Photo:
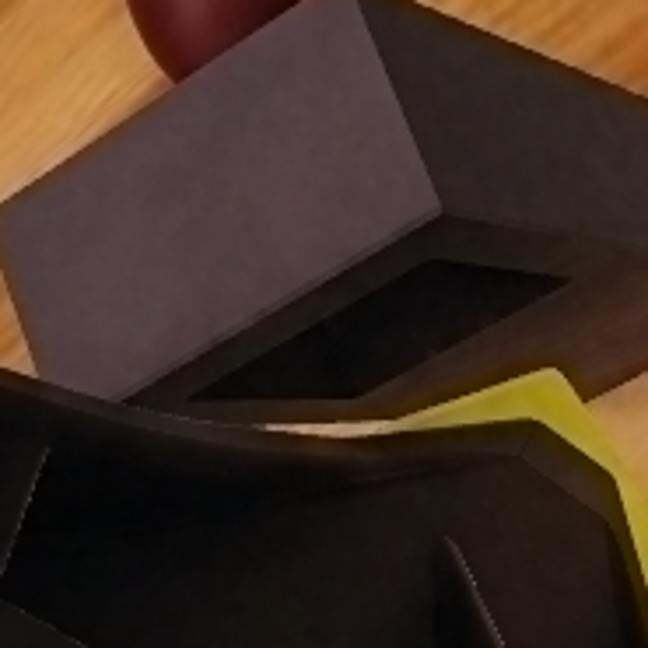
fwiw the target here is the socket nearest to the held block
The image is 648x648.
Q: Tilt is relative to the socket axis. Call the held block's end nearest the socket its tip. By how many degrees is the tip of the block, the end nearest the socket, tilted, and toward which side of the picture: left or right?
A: 10° to the left
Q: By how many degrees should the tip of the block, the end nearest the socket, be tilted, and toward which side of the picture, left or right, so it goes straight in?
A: 10° to the right
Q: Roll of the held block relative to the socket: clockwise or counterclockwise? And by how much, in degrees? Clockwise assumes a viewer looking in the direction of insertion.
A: Counterclockwise, 13 degrees
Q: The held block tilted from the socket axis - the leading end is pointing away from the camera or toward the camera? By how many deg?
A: Away, 3 degrees
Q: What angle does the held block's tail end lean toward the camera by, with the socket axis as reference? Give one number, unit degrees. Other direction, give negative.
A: 3
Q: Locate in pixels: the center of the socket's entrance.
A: (388,336)
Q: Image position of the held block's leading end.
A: (387,464)
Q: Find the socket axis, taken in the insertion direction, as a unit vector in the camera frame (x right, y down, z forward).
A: [-0.38, -0.90, 0.21]
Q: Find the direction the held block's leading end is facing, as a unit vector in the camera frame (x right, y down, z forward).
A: [-0.54, -0.81, 0.23]
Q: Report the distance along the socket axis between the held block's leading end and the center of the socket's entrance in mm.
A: 12 mm
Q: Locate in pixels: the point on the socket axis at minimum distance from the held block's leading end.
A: (432,446)
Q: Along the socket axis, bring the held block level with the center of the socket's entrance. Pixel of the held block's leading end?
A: (343,354)
